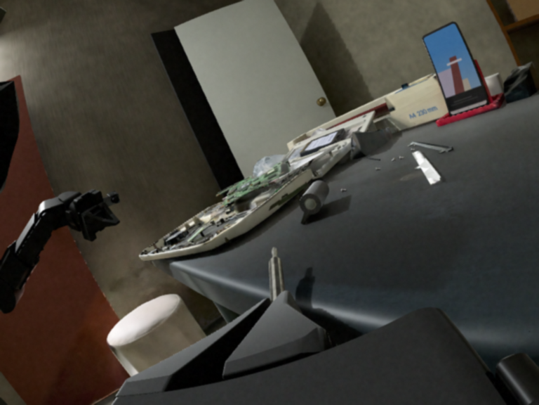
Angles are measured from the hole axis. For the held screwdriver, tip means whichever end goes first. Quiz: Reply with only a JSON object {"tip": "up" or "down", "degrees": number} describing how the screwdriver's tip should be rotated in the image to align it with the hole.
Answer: {"tip": "down", "degrees": 3}
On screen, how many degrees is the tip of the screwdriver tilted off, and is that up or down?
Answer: 3°, up
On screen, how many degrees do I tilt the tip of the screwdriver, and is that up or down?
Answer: 3°, down
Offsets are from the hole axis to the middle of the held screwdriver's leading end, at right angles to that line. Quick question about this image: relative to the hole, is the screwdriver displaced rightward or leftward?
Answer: It's displaced leftward.
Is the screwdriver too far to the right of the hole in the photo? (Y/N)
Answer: N
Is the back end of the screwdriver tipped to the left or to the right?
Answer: right
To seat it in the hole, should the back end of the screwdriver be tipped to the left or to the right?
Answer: left
